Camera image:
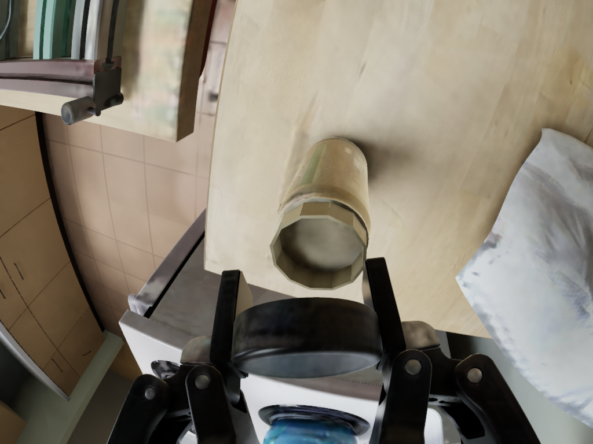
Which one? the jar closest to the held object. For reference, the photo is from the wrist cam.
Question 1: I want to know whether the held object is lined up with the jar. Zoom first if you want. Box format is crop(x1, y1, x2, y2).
crop(170, 154, 460, 444)
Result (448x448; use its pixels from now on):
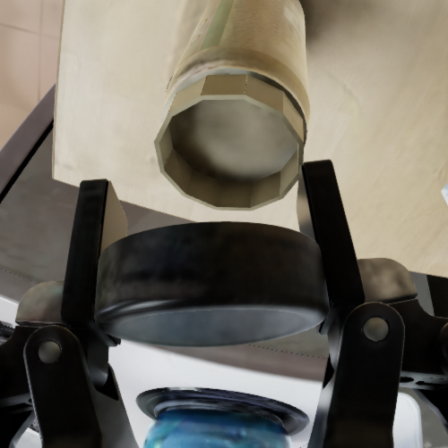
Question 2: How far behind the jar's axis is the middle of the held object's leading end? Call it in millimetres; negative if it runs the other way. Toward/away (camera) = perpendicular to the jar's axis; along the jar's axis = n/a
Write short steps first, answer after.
Leading end at (210, 264), jar at (228, 158)
Gap along the axis ≈ 37.1 mm
Pushed straight on, it lands at (229, 159)
Its miss has a component of 0.8 px away from the viewer
Scale that way ≈ 2.72 px/mm
Offset = 0.8 / 2.72 = 0.3 mm
So: 0.3
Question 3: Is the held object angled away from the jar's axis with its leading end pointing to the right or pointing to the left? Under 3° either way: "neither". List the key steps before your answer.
Leading end at (210, 264)
10 mm back along its center line: (211, 307)
If it were straight, that would be at (202, 301)
The difference has a component of 10.2 px to the right
At about 4.8 px/mm, that's 10.2 / 4.8 = 2.1 mm
Its back end leans asin(2.1 / 10) = 12° that way, so its leading end points to the left
So: Left
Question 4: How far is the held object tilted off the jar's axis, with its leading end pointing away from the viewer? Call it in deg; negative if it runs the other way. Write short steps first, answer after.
If it were straight, the held object would be seen about 53° from end-on
It's seen about 69° from end-on
Its back end leans 69 - 53 = 16° away from the viewer, so its leading end points toward the viewer
So: -16
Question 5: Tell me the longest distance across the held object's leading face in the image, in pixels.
221 px
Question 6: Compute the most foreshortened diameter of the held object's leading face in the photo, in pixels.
79 px
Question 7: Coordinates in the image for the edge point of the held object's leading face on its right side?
(316, 259)
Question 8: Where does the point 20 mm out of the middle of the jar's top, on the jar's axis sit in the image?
(219, 209)
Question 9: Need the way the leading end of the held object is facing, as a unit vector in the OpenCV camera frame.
[-0.03, -0.75, 0.66]
